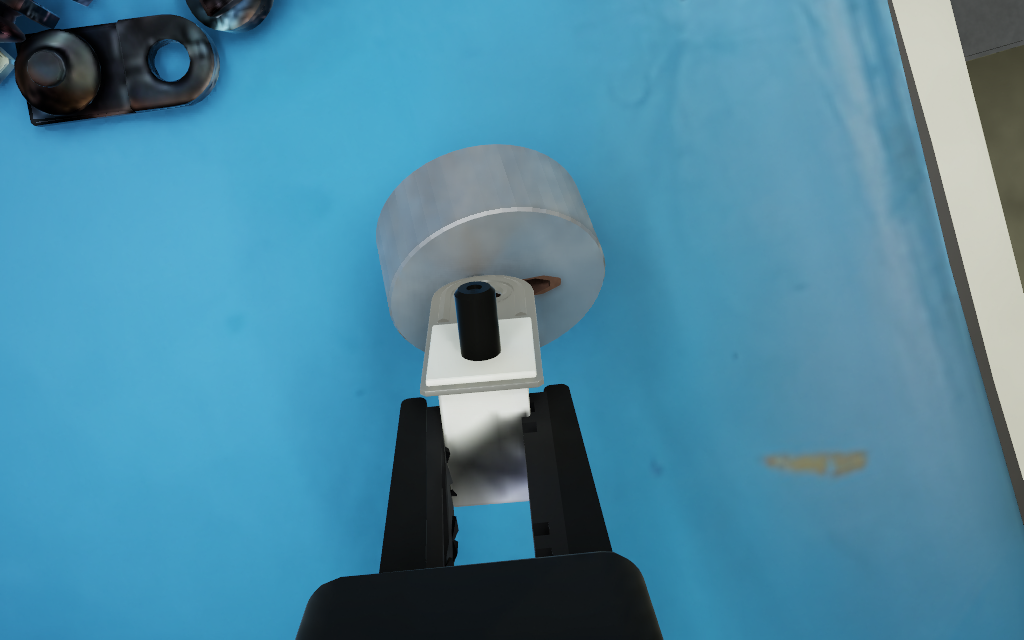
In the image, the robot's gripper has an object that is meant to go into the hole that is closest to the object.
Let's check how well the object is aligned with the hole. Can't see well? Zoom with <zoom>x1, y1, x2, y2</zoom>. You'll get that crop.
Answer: <zoom>210, 190, 660, 640</zoom>
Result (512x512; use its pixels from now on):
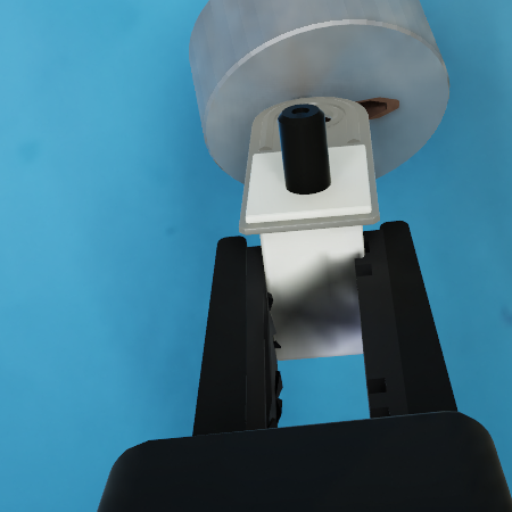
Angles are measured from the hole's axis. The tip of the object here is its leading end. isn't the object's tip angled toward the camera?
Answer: no
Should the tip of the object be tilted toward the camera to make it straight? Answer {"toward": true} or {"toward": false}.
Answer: {"toward": true}
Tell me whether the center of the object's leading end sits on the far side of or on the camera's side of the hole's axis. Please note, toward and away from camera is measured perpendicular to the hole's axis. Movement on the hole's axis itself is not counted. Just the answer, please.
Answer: camera's side
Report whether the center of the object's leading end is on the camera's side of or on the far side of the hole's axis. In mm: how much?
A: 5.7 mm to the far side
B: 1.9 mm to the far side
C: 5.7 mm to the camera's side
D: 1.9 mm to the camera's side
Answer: C
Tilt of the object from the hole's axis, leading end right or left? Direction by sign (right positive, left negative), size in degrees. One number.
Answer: 6
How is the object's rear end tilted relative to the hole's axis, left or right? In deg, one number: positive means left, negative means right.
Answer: 6
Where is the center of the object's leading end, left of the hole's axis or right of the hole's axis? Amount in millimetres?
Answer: left, 2.0 mm
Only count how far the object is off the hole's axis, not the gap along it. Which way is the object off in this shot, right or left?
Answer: It's off to the left.
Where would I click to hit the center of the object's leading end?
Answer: [310, 99]
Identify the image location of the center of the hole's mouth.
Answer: [329, 117]
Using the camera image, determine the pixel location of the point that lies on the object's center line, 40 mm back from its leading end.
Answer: [308, 223]
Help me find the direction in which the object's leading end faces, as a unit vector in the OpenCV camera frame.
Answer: [-0.02, -0.41, 0.91]
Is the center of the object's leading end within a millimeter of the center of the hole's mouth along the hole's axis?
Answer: yes
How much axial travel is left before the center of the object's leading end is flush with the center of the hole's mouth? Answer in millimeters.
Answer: 0.6 mm
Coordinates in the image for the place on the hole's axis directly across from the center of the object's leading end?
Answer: [330, 119]
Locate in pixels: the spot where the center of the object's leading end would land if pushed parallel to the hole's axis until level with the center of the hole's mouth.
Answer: [309, 97]
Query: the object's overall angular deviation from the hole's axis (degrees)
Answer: 28 degrees
